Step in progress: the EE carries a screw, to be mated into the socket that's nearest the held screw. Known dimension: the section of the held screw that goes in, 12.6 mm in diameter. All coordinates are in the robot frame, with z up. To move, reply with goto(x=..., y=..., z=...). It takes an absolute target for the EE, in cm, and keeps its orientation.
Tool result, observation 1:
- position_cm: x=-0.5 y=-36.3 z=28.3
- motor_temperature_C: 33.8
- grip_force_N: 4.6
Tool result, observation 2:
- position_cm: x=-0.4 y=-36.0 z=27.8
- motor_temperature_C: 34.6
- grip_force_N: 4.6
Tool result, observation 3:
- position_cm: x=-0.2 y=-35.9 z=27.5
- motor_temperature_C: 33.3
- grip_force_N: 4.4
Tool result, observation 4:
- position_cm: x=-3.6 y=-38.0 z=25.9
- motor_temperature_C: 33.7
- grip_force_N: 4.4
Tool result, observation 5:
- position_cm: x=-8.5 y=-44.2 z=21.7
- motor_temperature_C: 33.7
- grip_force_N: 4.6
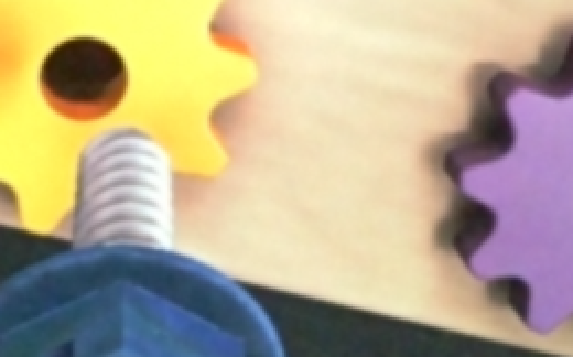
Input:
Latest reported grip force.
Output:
4.6 N
